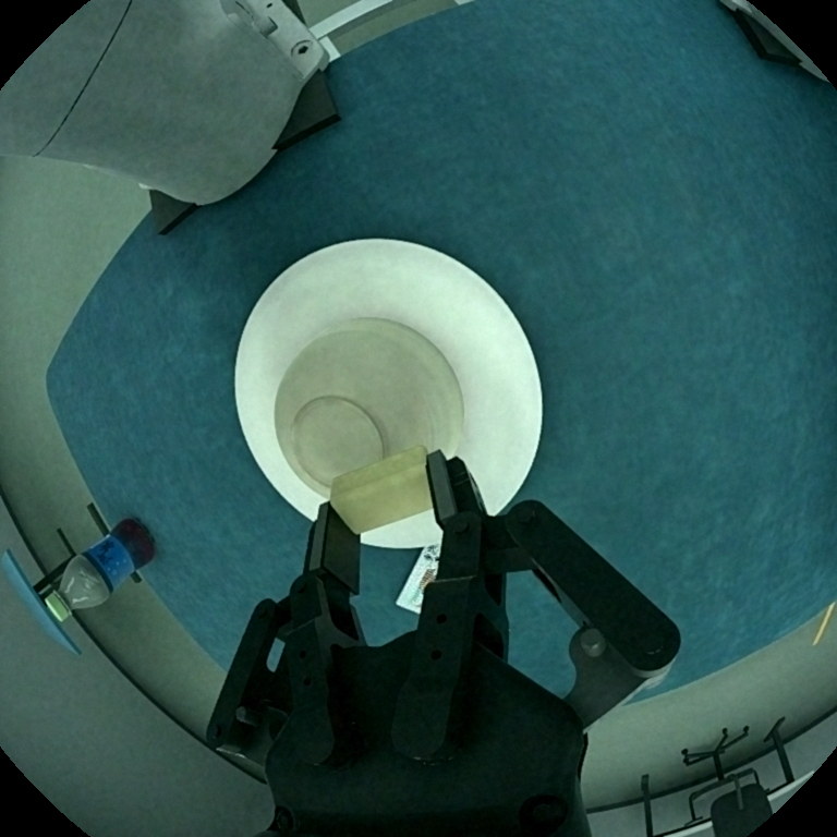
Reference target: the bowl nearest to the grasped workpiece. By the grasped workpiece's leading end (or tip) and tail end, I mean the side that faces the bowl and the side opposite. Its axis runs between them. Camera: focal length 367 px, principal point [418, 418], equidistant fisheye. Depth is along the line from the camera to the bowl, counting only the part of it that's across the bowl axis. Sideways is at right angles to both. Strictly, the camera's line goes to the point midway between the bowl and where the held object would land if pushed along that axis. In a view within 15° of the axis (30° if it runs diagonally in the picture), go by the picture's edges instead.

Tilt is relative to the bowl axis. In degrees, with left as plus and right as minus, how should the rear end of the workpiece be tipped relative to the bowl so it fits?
+24°
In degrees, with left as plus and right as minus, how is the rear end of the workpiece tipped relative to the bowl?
-24°
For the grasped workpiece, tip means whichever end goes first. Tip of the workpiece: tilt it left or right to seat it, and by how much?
Right by 24°
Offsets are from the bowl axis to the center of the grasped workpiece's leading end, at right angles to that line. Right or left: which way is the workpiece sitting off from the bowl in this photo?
right
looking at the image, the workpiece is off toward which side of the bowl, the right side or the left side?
the right side
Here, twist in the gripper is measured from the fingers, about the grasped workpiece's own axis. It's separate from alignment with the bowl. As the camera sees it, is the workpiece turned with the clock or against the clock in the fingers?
with
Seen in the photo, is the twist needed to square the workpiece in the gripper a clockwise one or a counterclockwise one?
It's a counterclockwise twist.
